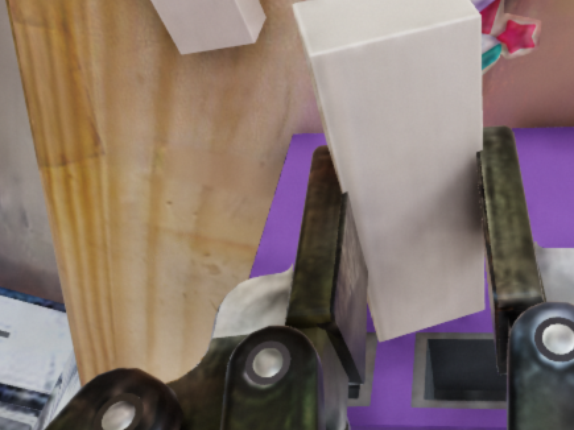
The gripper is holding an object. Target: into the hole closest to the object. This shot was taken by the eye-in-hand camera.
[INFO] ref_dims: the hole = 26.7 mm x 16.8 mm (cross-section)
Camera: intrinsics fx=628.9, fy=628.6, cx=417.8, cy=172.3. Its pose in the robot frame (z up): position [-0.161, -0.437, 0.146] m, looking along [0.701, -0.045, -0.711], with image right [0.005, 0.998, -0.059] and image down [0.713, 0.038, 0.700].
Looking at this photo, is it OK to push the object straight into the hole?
Not yet. Turn the object 20° clockwise, as seen from its tail end. Shift the object 11.7 mm right and 3.9 mm towards the camera. Then guide it straight in.

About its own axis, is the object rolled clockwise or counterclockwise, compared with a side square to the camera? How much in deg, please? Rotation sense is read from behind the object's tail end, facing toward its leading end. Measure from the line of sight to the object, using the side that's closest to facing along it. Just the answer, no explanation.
Counterclockwise, 11°

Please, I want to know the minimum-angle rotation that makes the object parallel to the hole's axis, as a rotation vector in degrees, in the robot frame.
[0, -1, 0]

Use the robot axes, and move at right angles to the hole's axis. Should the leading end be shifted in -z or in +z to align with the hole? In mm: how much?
+z, 2.8 mm

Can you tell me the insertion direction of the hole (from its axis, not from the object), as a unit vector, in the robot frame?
[1.00, 0.08, 0.00]

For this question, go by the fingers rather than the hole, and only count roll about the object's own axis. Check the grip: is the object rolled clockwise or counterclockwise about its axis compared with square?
Counterclockwise
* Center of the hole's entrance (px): (478, 368)
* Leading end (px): (423, 299)
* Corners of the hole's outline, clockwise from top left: (427, 338), (529, 339), (534, 402), (423, 400)
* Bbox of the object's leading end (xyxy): [363, 260, 485, 343]
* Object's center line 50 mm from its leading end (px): (400, 137)
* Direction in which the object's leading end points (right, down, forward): [0.08, 0.70, 0.71]
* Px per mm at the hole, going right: 4.0
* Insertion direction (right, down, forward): [0.08, 0.71, 0.70]
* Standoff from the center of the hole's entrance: 26.3 mm
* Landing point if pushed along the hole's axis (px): (431, 358)
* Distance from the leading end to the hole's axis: 12.3 mm
